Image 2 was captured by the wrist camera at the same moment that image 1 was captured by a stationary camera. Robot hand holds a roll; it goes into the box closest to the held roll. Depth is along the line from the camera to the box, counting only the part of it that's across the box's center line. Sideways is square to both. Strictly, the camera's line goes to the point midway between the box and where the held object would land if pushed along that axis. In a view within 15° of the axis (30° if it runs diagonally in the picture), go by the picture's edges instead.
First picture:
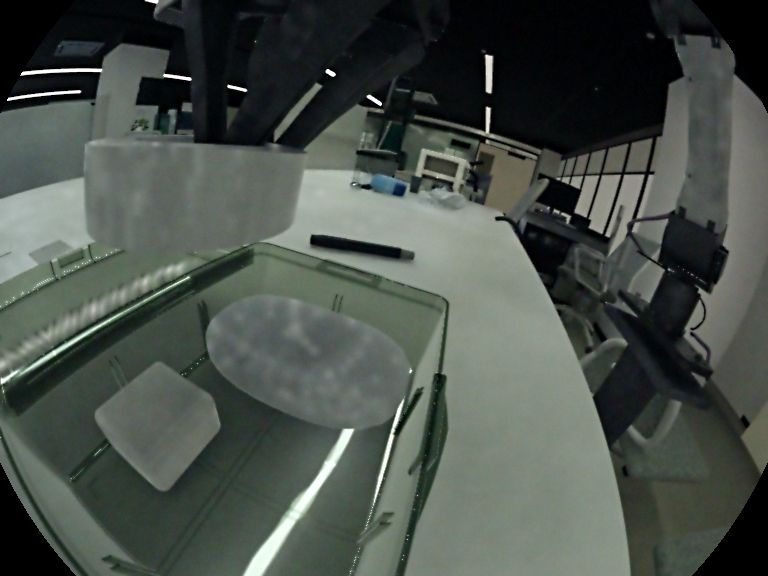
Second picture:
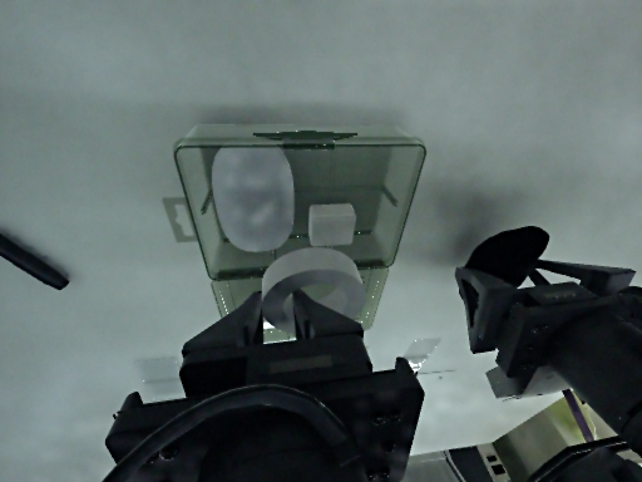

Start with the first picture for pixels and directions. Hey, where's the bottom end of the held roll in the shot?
[194, 209]
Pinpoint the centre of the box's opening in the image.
[255, 346]
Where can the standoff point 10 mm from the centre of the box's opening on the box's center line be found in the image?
[255, 319]
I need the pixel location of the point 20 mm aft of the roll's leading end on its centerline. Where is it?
[201, 142]
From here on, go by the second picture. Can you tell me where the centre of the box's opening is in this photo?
[307, 220]
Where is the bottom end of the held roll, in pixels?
[311, 282]
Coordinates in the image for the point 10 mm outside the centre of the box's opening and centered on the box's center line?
[308, 228]
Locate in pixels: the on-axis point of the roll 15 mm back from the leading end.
[314, 298]
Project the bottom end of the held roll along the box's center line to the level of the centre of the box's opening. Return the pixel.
[305, 247]
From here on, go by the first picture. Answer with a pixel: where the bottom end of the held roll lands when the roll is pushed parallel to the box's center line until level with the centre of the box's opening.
[199, 316]
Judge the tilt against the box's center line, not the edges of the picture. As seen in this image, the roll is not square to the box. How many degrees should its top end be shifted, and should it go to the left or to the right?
2.2 degrees, to the left
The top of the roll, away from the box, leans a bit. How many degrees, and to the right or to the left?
2.2° to the right
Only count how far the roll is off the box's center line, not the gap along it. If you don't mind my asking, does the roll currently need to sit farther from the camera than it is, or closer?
closer
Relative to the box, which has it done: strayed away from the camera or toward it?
away
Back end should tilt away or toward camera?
away
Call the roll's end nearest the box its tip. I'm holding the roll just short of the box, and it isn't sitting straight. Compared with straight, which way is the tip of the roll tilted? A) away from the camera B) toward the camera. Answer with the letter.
A
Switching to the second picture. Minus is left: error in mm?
-5.4 mm
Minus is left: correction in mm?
5.4 mm
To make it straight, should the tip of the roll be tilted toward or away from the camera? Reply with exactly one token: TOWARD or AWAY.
TOWARD
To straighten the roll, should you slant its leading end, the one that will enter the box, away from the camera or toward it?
toward
